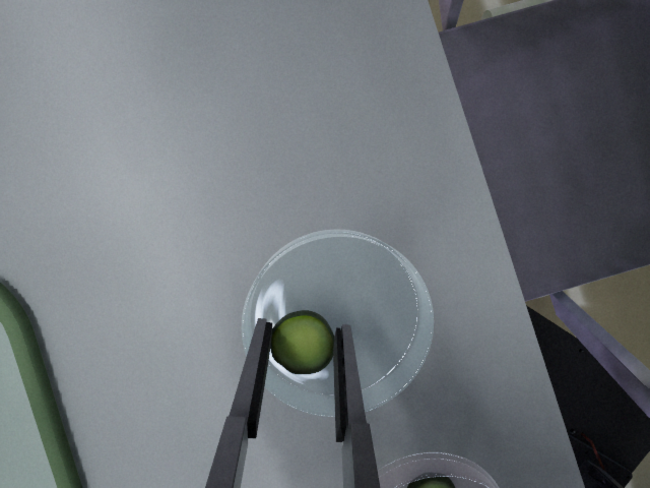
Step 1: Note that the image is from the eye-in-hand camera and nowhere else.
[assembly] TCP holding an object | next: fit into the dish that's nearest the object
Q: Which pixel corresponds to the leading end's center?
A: [302, 341]
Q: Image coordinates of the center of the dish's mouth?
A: [339, 329]
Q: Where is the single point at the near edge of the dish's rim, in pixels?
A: [329, 237]
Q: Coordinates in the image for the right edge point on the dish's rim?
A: [430, 318]
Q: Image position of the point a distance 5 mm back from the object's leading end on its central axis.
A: [302, 346]
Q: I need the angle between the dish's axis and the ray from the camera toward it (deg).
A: 25°
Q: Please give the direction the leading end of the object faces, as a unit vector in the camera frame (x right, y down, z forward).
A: [-0.06, -0.16, 0.99]
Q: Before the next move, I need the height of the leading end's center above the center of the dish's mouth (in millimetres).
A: 3.8 mm
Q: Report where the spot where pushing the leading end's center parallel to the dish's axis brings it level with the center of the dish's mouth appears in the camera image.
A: [302, 338]
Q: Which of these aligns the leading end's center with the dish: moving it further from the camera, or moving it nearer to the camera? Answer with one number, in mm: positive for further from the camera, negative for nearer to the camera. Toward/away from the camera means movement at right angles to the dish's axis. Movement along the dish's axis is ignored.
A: -2.1
